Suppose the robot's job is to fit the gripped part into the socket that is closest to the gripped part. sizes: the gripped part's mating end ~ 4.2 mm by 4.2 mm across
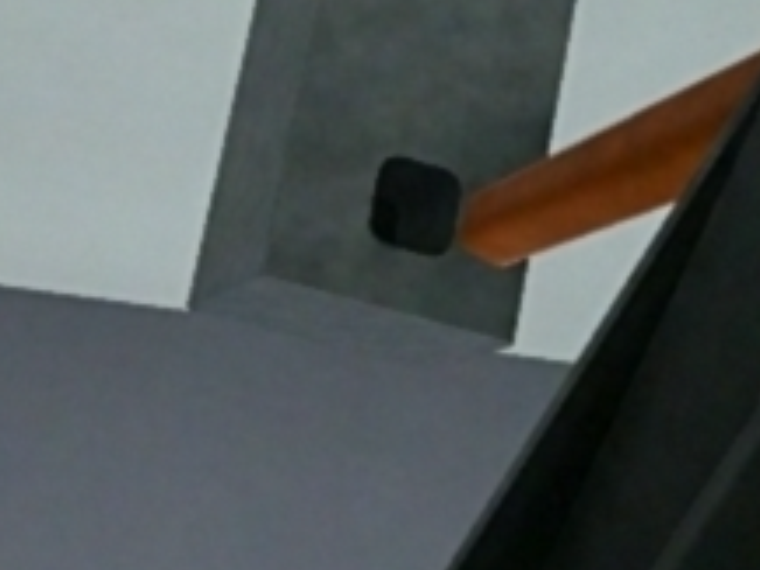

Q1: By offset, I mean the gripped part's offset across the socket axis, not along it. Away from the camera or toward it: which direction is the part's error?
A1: Toward the camera.
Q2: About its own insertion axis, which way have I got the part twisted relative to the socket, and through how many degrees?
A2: Clockwise, through 14.1 degrees.
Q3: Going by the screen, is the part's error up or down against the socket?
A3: The error is down on the screen.
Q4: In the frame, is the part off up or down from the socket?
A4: down
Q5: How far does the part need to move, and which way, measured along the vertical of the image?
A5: 3.2 mm toward the top
